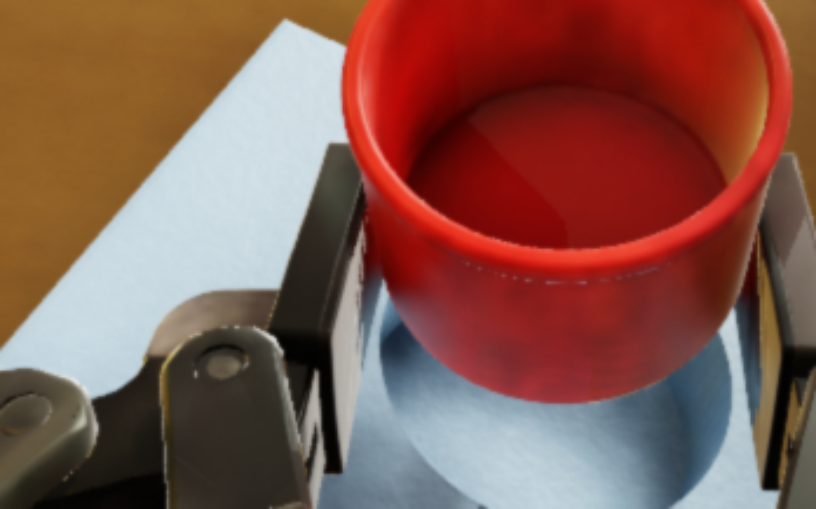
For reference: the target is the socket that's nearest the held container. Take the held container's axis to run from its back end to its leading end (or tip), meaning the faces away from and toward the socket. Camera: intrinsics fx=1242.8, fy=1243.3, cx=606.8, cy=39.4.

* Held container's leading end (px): (564, 228)
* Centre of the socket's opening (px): (561, 353)
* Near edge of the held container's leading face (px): (494, 395)
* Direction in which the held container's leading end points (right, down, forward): [-0.04, 0.61, 0.79]
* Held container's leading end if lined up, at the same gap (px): (616, 240)
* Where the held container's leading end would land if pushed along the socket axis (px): (514, 343)
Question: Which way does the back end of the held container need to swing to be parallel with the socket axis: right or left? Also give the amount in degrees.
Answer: Right, 10.5°
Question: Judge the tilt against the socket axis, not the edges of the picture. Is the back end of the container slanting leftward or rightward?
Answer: It slants leftward.
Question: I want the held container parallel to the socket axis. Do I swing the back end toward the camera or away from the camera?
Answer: Away
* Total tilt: 17.0°
